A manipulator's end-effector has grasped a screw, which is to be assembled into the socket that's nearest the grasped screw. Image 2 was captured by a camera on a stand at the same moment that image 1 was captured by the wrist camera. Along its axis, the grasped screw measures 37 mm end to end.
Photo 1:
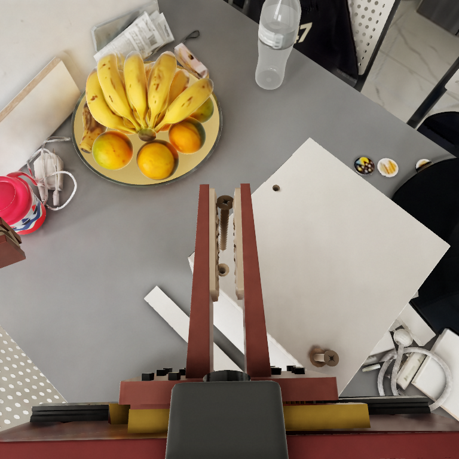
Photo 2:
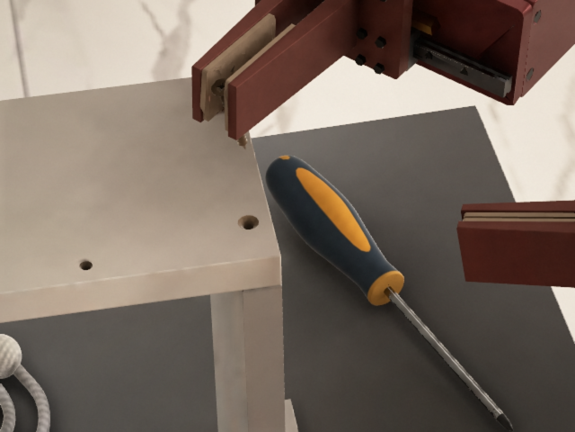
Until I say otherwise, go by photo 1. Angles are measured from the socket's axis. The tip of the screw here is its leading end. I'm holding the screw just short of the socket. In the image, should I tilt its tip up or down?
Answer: Up
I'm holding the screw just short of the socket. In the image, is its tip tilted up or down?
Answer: Down
